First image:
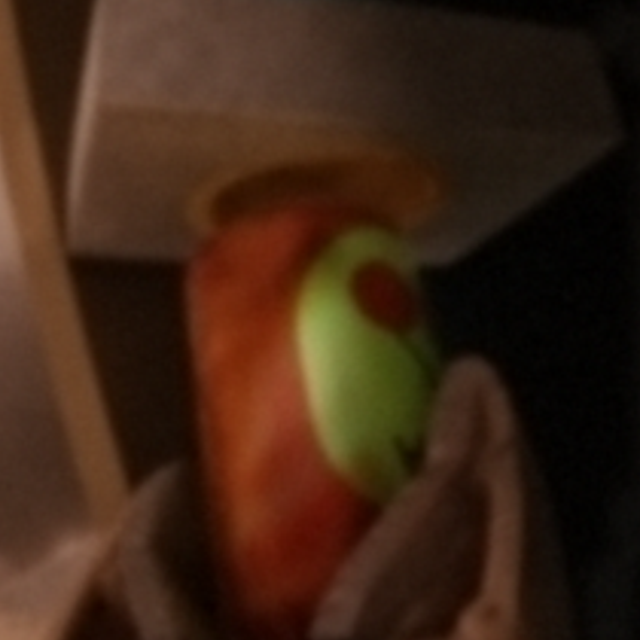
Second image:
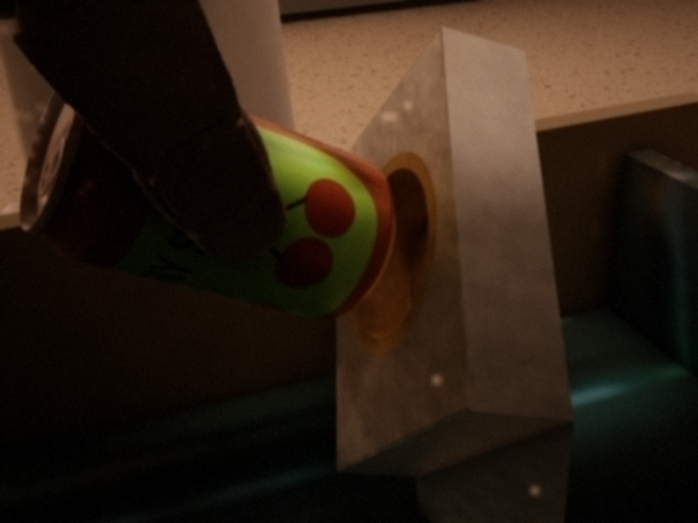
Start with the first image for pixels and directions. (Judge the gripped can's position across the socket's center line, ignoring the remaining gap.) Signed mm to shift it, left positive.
-9.3 mm
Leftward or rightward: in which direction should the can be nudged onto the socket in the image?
Rightward
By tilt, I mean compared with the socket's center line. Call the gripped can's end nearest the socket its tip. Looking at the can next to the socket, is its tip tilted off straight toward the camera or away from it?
Its tip is tilted off away from the camera.
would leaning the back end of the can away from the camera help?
yes
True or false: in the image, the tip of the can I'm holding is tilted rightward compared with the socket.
False
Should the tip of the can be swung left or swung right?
It should be swung right.
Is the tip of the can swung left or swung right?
It's swung left.
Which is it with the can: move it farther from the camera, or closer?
Move it closer to the camera, 6.3 mm.
